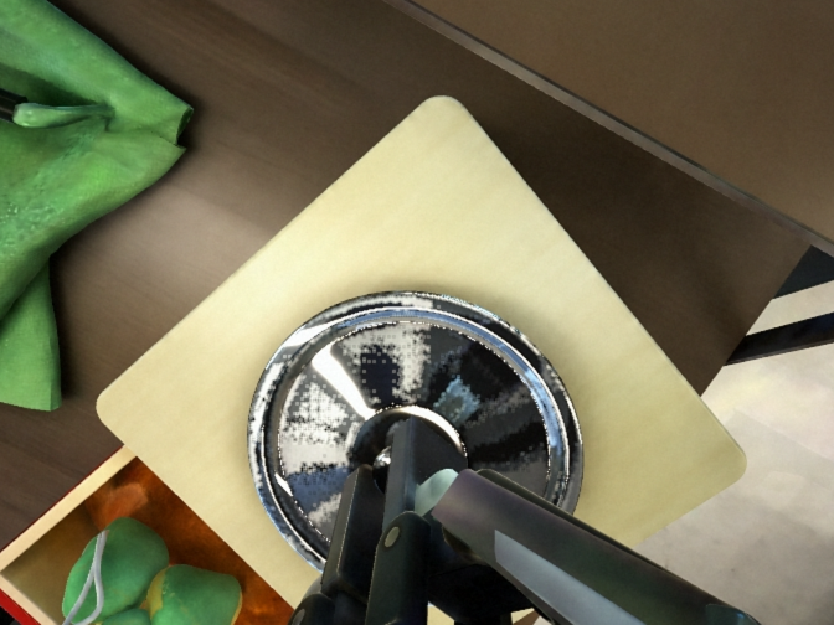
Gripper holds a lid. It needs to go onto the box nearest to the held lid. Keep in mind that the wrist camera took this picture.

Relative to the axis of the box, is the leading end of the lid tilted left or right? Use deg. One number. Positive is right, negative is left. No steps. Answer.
4
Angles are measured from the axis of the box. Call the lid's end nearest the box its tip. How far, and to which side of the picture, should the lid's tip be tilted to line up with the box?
4° to the left
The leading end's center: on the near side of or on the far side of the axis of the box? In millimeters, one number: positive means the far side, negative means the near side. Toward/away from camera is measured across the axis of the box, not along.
0
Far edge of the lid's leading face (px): (384, 595)
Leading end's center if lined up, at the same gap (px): (410, 453)
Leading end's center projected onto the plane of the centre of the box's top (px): (413, 437)
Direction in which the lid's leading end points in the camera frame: [0.12, -0.17, 0.98]
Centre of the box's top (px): (413, 438)
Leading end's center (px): (410, 453)
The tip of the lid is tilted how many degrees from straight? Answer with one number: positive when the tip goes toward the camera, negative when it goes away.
-2°
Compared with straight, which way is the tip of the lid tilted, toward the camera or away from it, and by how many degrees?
Away from the camera, 2°
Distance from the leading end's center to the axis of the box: 0 mm
